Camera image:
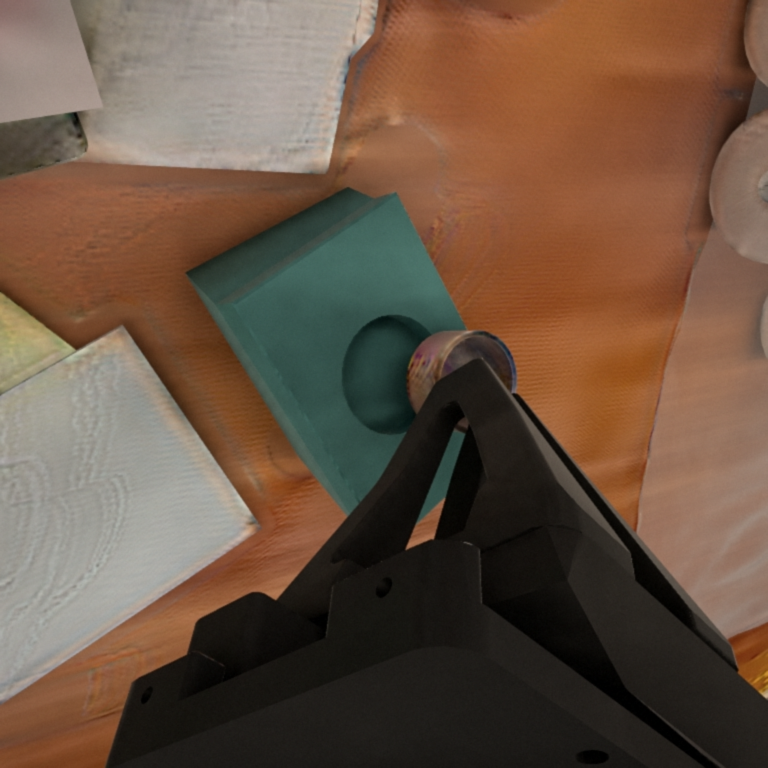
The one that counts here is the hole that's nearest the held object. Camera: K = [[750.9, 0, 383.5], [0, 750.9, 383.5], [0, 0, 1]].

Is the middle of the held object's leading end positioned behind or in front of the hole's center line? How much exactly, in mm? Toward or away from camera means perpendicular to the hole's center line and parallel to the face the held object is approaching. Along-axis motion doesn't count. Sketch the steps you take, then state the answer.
Leading end at [448, 380], hole at [394, 374]
Gap along the axis ≈ 5.5 mm
Pushed straight in, it lands at [436, 379]
Its miss has a component of 41.6 px away from the viewer
Scale that way ≈ 3.06 px/mm
Offset = 41.6 / 3.06 = 13.6 mm
Answer: behind, 13.6 mm
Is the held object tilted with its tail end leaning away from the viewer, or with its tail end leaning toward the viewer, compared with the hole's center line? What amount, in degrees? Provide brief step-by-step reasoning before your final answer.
Leading end at [448, 380]
10 mm back along its center line: [471, 382]
If it were straight, that would be at [471, 382]
The difference has a component of 0.1 px away from the viewer
At about 3.06 px/mm, that's 0.1 / 3.06 = 0.0 mm
Its tail end leans asin(0.0 / 10) = 0° that way
Answer: 0°
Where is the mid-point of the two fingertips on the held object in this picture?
[478, 389]
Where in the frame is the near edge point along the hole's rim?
[341, 370]
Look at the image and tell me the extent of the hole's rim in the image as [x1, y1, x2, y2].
[341, 314, 443, 434]
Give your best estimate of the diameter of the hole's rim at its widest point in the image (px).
121 px
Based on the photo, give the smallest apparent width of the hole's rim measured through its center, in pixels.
101 px
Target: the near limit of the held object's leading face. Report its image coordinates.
[406, 377]
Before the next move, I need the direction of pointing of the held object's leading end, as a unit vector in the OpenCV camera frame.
[-0.53, -0.05, 0.85]
